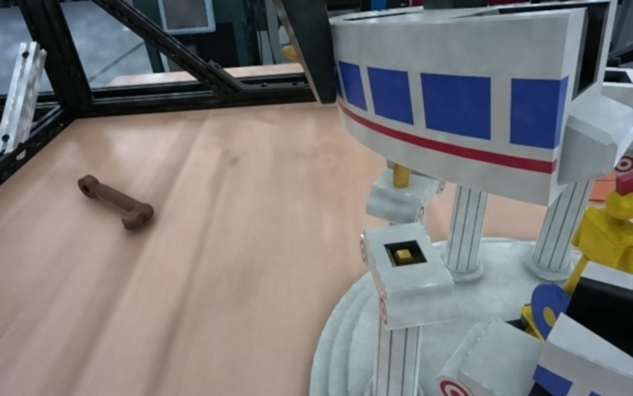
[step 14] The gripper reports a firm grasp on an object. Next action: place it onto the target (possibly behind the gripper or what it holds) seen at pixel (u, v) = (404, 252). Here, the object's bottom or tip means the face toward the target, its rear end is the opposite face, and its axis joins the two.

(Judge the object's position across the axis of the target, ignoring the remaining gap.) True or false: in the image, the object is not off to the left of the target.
True
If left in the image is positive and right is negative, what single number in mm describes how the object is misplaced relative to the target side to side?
-1 mm
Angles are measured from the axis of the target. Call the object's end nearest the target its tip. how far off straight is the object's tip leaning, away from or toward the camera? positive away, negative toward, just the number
-8.2°
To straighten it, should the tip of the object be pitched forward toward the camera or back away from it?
The tip should be pitched back away from the camera.
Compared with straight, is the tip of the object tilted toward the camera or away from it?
The tip is tilted 8.2° toward the camera.
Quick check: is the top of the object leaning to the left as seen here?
Yes.
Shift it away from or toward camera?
Away
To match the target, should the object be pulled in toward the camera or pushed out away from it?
Pushed out
